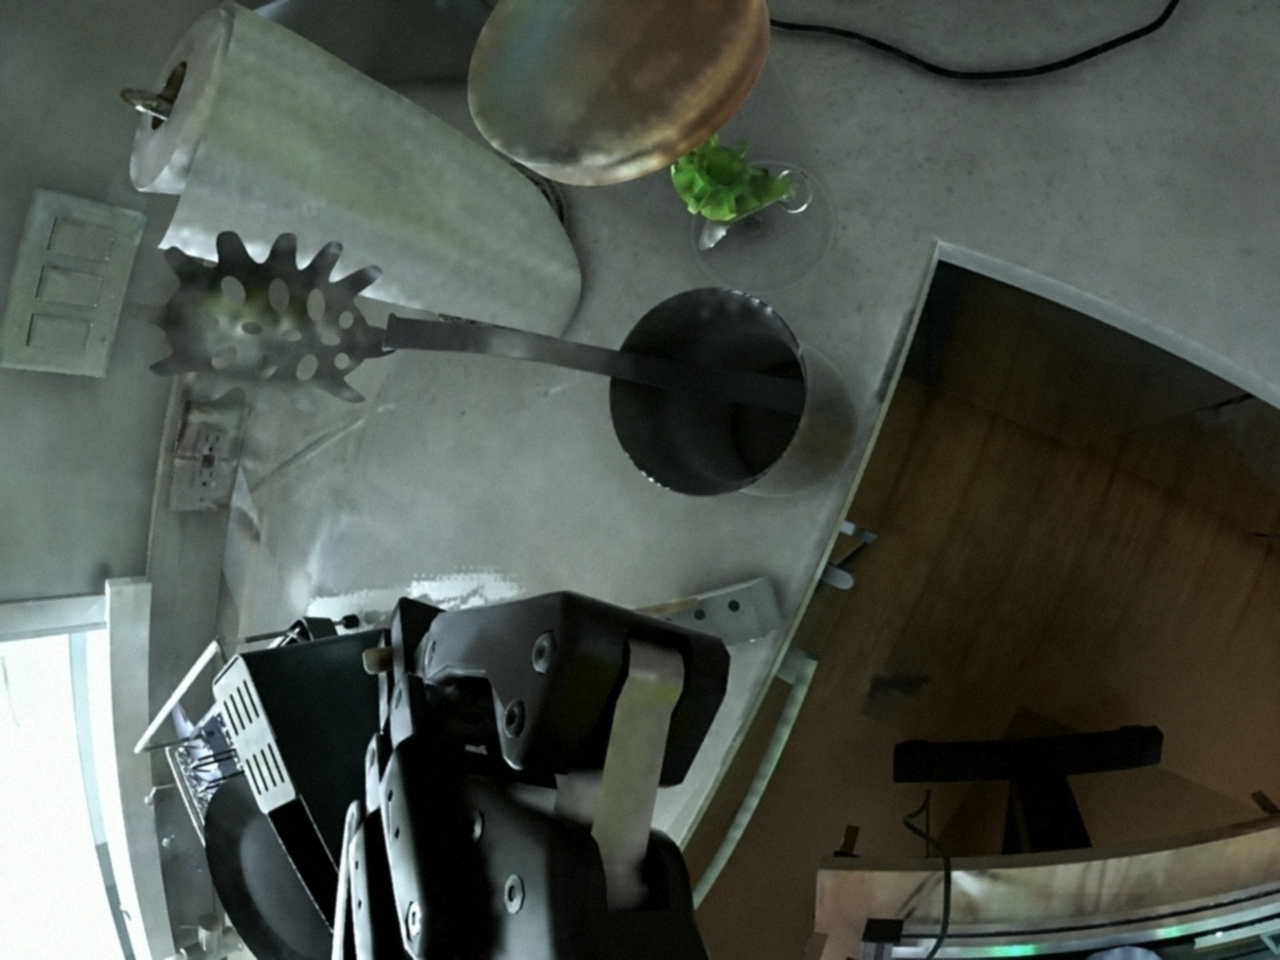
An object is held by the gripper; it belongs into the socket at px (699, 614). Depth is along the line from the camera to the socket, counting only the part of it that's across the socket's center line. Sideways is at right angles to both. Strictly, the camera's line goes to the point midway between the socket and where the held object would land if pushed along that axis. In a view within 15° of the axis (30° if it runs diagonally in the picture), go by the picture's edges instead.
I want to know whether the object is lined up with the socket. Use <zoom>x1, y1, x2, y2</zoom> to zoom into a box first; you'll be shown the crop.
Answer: <zoom>640, 550, 740, 650</zoom>
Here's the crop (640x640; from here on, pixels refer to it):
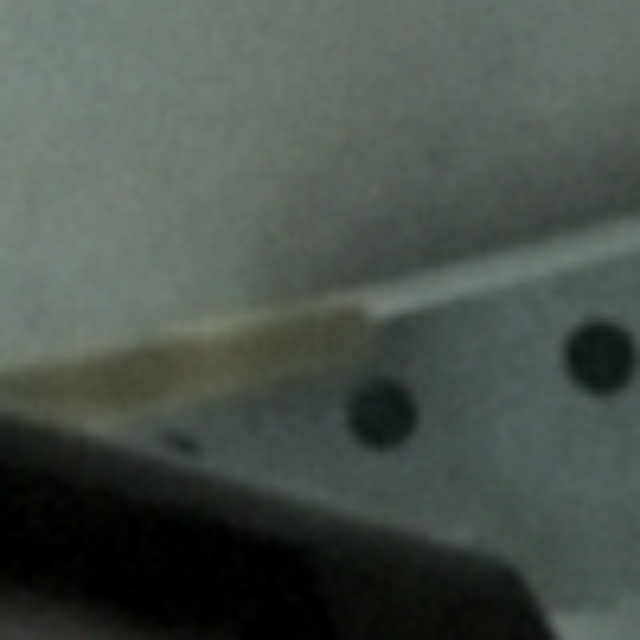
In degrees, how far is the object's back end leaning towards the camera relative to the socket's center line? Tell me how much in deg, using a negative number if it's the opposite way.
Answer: 5
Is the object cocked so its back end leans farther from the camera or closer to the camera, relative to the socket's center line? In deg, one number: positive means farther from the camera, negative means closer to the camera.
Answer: -5
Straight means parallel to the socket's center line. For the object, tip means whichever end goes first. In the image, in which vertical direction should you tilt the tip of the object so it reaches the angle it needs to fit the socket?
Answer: Up
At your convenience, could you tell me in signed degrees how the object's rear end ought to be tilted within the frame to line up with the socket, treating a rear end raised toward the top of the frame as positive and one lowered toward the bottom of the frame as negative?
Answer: -4°
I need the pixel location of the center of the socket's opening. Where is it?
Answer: (380, 413)
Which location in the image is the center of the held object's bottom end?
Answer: (350, 327)
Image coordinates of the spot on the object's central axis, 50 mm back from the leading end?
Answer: (139, 373)
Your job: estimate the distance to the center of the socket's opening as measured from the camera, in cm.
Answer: 36.8 cm
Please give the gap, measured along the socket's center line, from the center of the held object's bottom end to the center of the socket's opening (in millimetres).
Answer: 0.6 mm
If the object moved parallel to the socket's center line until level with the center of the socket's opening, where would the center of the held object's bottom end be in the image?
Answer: (353, 326)
